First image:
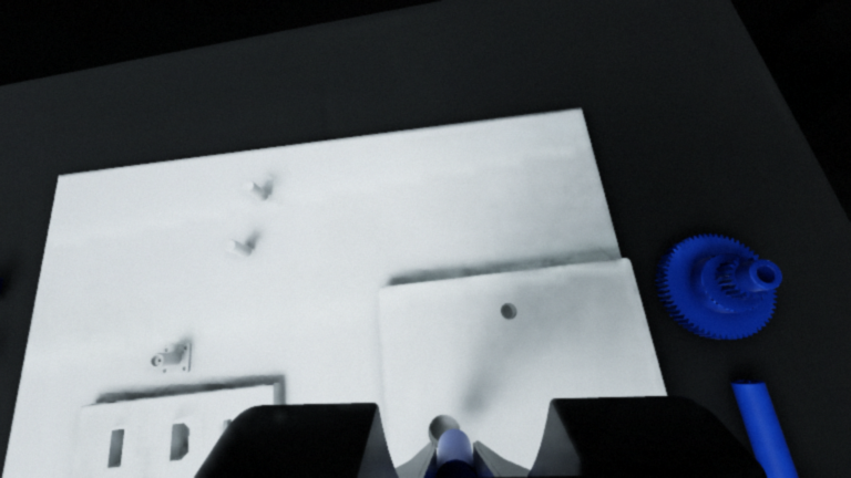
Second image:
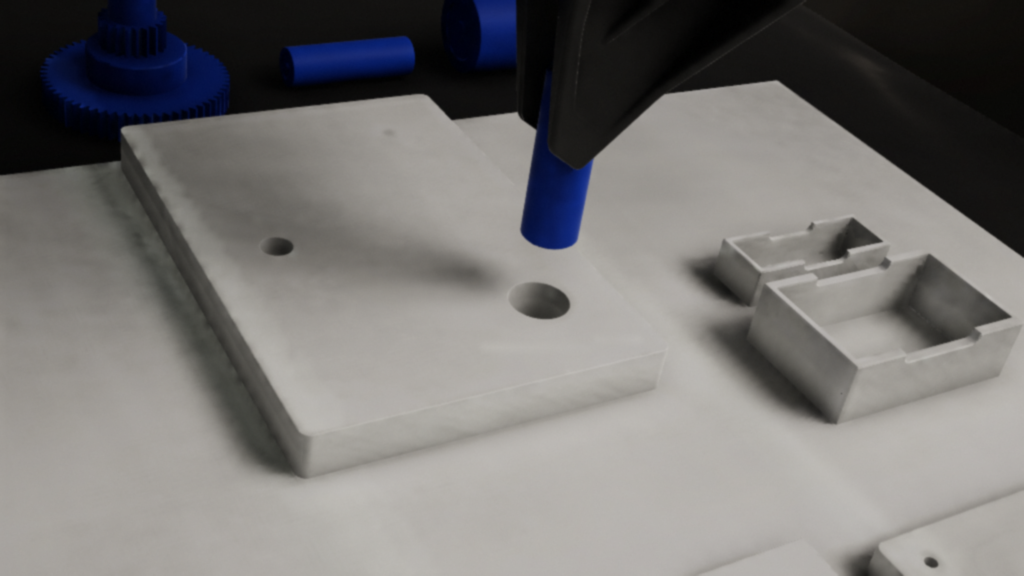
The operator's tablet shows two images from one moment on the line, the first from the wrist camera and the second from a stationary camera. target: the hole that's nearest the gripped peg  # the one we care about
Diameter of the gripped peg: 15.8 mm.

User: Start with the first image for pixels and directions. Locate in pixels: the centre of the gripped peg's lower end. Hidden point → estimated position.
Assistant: [454, 446]

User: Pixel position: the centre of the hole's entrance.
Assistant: [444, 432]

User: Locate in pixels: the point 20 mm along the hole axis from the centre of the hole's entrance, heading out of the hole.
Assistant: [444, 443]

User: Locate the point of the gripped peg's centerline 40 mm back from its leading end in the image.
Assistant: [456, 476]

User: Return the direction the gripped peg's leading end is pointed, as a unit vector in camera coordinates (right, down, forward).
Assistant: [0.06, 0.29, 0.96]

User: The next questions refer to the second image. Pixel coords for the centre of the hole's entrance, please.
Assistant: [538, 299]

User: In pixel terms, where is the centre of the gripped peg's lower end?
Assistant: [549, 234]

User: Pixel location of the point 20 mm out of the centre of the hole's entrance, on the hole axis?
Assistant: [551, 239]

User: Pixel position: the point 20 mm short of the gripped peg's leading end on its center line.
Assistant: [560, 170]

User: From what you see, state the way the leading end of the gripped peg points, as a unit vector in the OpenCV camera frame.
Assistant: [-0.13, 0.81, 0.58]

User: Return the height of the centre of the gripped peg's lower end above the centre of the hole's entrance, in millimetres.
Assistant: 18.2 mm

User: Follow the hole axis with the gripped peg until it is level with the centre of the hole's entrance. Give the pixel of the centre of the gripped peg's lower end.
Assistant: [538, 288]

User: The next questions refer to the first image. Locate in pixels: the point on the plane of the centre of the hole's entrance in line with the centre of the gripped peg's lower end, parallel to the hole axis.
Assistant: [453, 436]

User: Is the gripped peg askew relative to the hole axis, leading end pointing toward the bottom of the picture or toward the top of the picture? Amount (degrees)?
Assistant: Down, 1°

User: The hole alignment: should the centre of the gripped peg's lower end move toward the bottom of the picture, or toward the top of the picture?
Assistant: Up

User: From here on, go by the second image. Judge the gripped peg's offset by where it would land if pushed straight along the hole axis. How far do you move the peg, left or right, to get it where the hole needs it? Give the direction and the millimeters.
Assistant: 0.8 mm right

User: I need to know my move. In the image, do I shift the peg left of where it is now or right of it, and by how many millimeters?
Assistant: Right of it, 0.8 mm

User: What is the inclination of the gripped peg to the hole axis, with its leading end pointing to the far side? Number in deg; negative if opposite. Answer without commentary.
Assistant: +1
